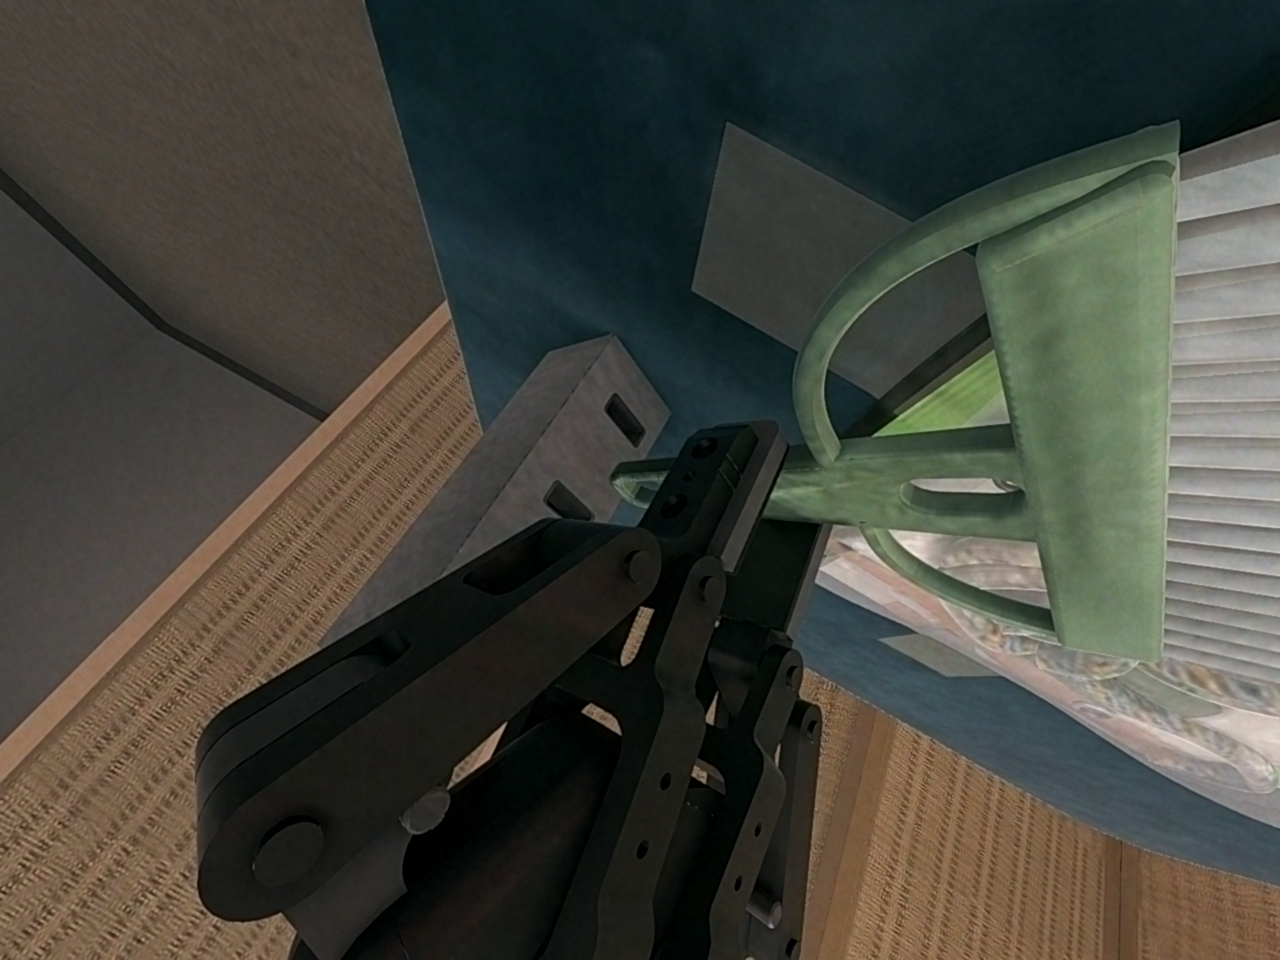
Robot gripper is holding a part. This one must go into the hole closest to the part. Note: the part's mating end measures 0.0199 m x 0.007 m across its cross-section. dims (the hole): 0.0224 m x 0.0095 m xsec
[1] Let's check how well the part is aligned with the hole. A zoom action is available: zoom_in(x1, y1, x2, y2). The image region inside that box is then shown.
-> zoom_in(490, 400, 670, 580)
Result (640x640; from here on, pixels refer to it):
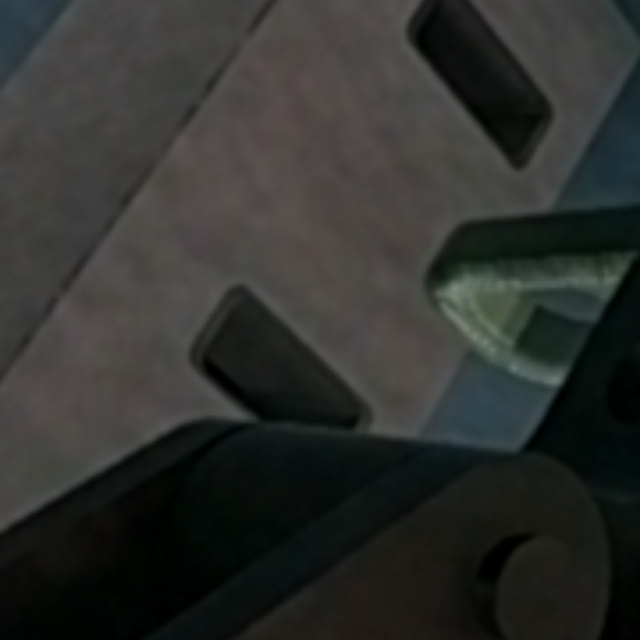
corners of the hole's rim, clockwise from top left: [242, 290], [367, 410], [325, 479], [195, 362]
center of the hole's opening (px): [285, 387]
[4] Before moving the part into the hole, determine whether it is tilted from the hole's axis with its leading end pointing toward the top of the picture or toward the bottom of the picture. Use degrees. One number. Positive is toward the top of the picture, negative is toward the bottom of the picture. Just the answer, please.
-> -1.0
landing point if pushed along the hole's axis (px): [288, 290]
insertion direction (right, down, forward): [-0.71, -0.03, 0.70]
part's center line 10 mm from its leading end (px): [529, 301]
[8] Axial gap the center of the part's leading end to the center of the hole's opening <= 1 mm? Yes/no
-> no
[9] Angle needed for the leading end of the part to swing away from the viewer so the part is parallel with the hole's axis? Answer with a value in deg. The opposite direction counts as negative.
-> -0.9
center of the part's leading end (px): [457, 299]
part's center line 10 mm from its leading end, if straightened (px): [530, 303]
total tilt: 1.4°
